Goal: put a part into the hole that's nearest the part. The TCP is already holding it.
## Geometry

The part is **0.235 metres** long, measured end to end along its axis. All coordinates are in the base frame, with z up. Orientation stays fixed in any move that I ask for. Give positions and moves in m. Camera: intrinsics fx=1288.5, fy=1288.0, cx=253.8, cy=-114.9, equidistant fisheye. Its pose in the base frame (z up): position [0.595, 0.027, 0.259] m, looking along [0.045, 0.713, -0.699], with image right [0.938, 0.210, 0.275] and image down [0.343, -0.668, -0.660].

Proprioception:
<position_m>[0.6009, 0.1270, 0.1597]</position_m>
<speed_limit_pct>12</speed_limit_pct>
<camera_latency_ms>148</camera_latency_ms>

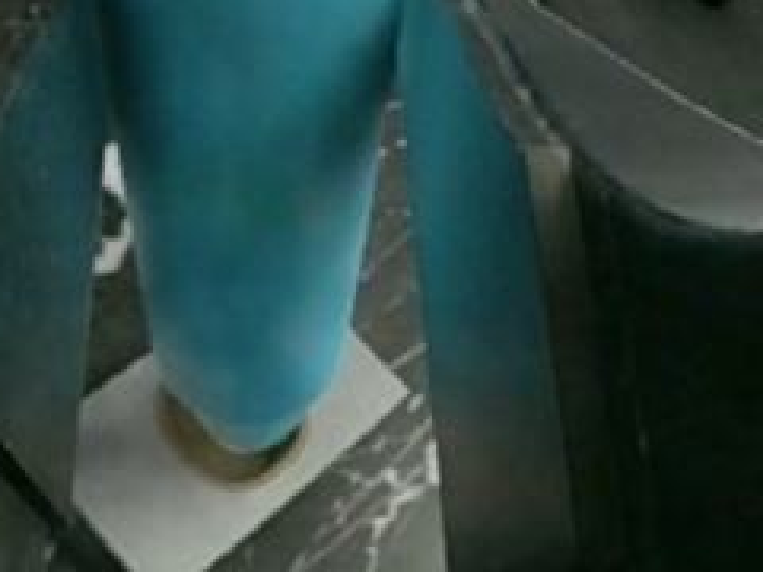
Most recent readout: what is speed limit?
12%
